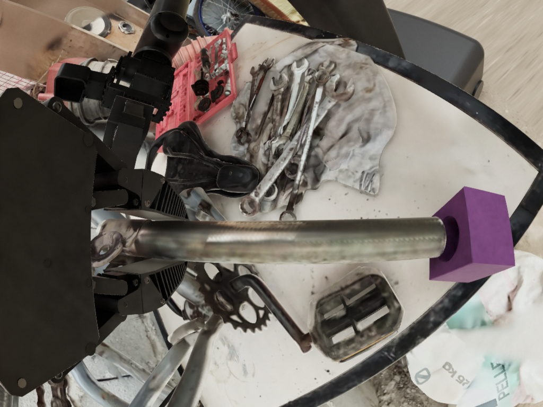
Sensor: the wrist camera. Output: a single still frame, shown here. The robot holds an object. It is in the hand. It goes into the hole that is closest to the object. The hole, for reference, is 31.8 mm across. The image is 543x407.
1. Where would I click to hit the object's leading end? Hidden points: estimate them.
[436, 236]
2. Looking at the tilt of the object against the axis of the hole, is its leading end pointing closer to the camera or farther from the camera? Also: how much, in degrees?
farther, 2°
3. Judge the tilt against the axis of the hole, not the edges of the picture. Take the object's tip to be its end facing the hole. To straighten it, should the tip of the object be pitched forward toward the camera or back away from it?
The tip should be pitched forward toward the camera.
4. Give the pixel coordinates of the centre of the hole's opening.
[446, 238]
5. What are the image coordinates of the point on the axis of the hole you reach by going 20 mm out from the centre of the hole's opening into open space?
[422, 235]
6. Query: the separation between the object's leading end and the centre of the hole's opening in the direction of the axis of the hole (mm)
7.8 mm
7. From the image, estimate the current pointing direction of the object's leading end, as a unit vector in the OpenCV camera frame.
[0.99, -0.02, -0.12]
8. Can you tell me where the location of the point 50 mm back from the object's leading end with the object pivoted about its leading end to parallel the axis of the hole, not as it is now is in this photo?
[369, 227]
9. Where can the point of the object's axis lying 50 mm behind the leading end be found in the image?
[368, 240]
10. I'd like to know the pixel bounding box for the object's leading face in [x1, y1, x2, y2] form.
[427, 216, 446, 257]
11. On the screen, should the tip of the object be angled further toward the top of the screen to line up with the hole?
No
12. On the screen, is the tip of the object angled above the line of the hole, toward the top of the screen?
Yes
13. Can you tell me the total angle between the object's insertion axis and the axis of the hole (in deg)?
9°
